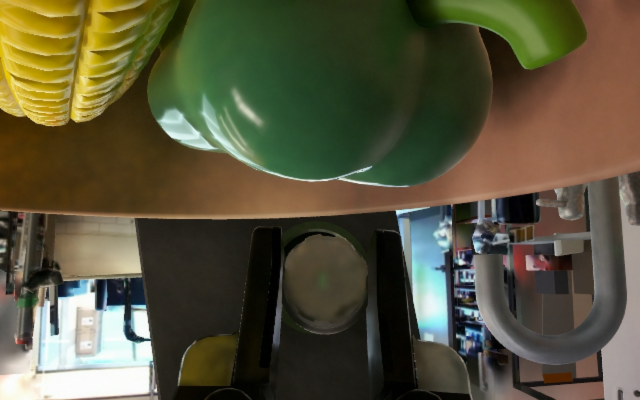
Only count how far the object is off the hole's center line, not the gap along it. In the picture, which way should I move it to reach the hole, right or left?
left
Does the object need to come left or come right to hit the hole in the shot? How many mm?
Left, 2.0 mm
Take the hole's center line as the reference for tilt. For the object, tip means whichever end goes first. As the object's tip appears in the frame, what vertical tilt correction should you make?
Tip tilted up
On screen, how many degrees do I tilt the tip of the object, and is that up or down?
6°, up
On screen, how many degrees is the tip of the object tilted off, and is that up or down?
6°, down
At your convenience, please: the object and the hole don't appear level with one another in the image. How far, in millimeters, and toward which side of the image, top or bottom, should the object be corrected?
Toward the top, 2.0 mm
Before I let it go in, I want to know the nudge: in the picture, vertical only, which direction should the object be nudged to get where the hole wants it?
Up
